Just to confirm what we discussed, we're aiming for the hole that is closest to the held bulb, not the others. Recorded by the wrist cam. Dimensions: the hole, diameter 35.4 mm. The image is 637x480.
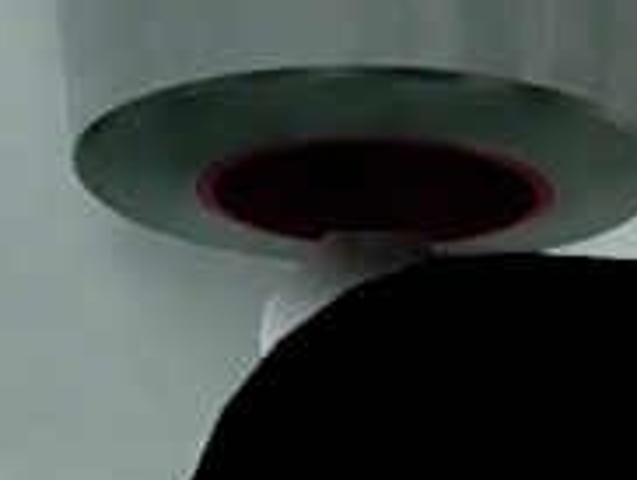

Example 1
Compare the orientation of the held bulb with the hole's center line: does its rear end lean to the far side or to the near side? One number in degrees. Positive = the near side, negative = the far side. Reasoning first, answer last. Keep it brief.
If it were straight, the held bulb would be seen about 76° from end-on
It's seen about 91° from end-on
Its rear end leans 91 - 76 = 15° to the far side, so its leading end points to the near side
Final answer: -15

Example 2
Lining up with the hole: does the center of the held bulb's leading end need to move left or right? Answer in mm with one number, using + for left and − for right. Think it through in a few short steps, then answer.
Leading end at (374, 231), hole at (377, 203)
Gap along the axis ≈ 3.6 mm
Pushed straight in, it lands at (373, 192)
Its miss has a component of 3.2 px left
Scale that way ≈ 9.18 px/mm
Offset = 3.2 / 9.18 = 0.3 mm
Final answer: -0.3

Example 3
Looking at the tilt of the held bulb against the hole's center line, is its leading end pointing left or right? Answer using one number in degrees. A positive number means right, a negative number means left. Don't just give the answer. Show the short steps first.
Leading end at (374, 231)
10 mm back along its center line: (375, 332)
If it were straight, that would be at (375, 331)
The difference has a component of 0.2 px right
At about 8.86 px/mm, that's 0.2 / 8.86 = 0.0 mm
Its rear end leans asin(0.0 / 10) = 0° that way
Final answer: 0
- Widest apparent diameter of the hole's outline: 327 px
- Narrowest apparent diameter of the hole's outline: 101 px
